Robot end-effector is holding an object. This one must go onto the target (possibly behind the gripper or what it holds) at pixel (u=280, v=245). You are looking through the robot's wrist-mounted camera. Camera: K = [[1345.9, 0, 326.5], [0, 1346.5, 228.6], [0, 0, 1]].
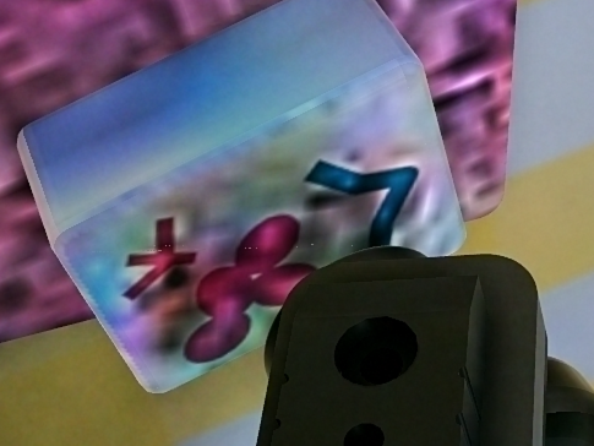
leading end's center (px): [353, 322]
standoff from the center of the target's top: 13 mm
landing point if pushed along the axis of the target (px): [309, 244]
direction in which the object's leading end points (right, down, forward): [-0.43, -0.60, 0.68]

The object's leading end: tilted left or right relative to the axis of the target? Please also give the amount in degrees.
left, 4 deg

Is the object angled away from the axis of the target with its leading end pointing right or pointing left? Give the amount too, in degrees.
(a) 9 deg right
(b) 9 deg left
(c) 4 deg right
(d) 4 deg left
d
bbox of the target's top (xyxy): [47, 60, 477, 407]
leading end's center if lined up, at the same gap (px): [322, 325]

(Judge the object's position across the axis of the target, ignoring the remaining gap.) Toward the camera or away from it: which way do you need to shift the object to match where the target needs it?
Toward
